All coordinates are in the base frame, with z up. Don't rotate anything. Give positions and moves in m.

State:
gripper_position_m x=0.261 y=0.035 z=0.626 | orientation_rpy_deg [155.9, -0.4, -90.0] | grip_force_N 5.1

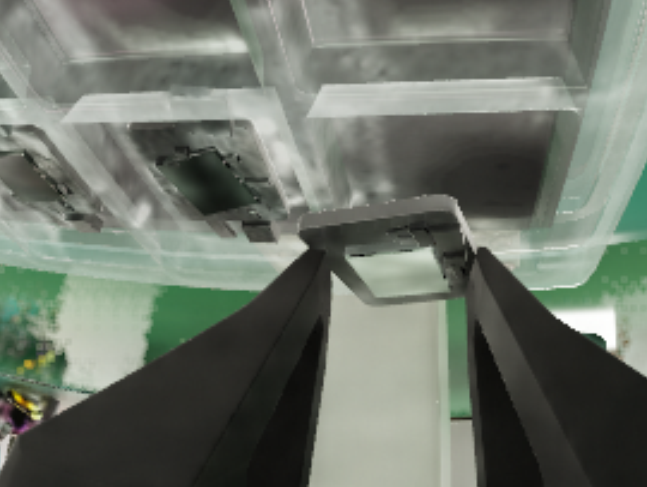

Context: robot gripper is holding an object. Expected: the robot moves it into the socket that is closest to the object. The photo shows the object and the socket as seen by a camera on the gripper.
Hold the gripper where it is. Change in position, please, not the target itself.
x=0.000 y=0.000 z=0.000
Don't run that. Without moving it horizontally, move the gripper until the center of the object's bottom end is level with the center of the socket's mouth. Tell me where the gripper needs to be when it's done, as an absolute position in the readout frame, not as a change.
x=0.261 y=0.035 z=0.617
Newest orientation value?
[155.9, -0.4, -90.0]
